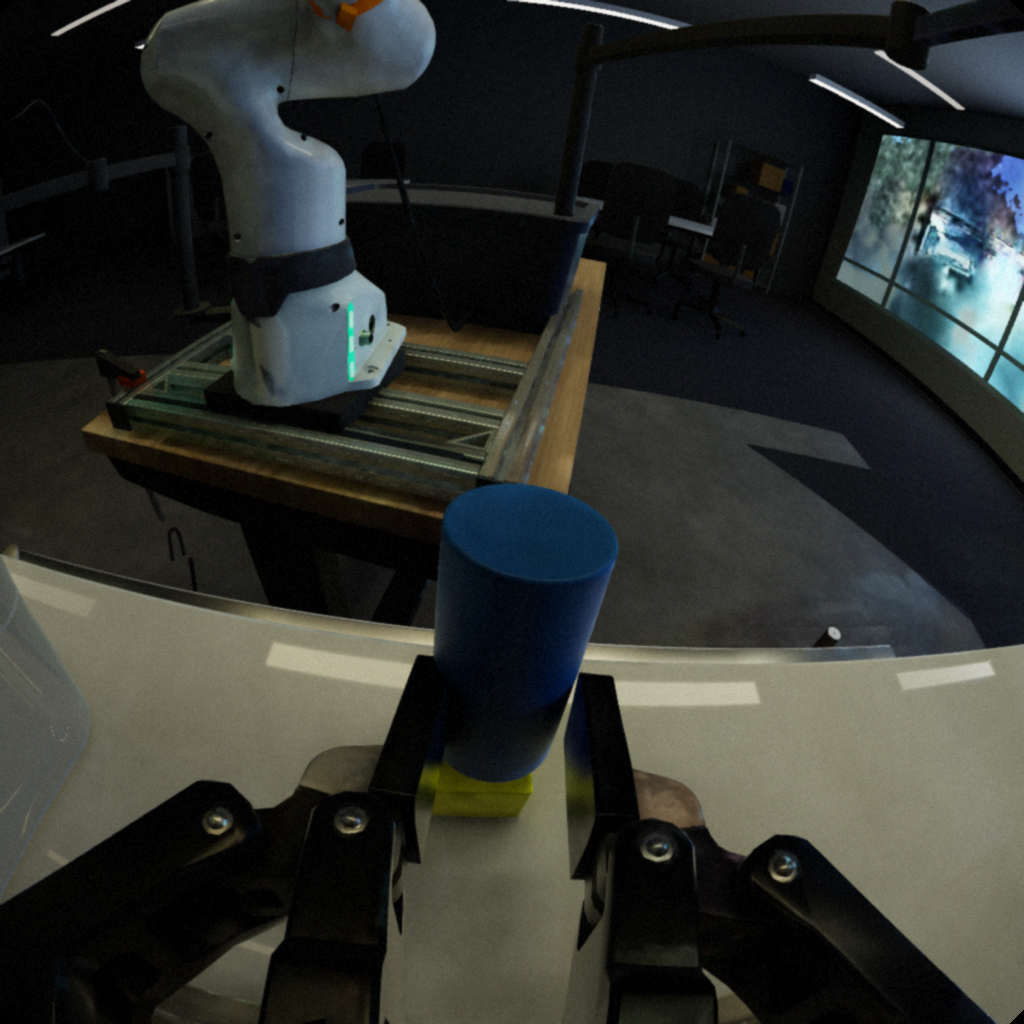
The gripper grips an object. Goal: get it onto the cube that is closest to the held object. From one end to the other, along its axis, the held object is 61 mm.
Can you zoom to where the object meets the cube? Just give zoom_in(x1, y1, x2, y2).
zoom_in(280, 480, 710, 910)
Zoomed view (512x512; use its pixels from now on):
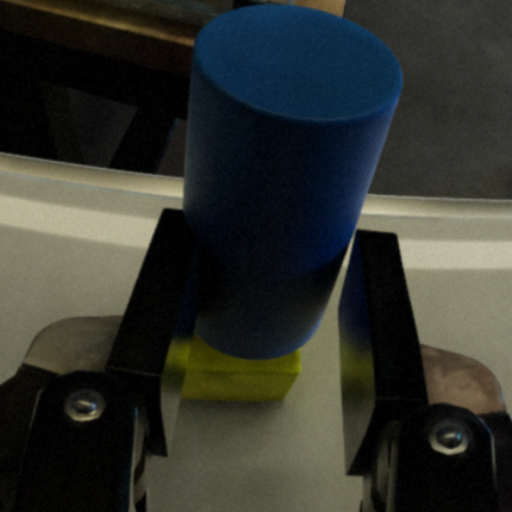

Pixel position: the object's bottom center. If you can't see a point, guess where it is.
[252, 298]

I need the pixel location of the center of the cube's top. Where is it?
[233, 311]

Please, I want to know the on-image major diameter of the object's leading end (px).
145

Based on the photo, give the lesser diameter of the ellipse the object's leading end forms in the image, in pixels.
116

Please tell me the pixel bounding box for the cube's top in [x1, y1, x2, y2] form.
[164, 251, 302, 373]

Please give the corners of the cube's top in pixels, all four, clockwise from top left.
[171, 251], [296, 256], [302, 373], [164, 370]

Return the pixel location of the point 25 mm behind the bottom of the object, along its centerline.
[269, 222]

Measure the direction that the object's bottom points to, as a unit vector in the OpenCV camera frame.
[-0.15, 0.85, 0.51]

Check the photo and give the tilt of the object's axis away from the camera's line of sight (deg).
34

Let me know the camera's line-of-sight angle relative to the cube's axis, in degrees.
22

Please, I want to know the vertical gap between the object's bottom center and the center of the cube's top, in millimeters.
6

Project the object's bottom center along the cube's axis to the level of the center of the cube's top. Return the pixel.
[249, 308]

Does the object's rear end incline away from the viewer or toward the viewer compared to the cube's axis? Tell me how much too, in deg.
10° away

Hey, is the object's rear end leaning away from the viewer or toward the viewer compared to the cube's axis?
Away

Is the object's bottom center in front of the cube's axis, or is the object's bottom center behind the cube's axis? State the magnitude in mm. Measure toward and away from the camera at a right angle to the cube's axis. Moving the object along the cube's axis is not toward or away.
1 mm behind

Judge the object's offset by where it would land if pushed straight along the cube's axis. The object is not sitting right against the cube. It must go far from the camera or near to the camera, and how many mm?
Near to the camera, by 1 mm.
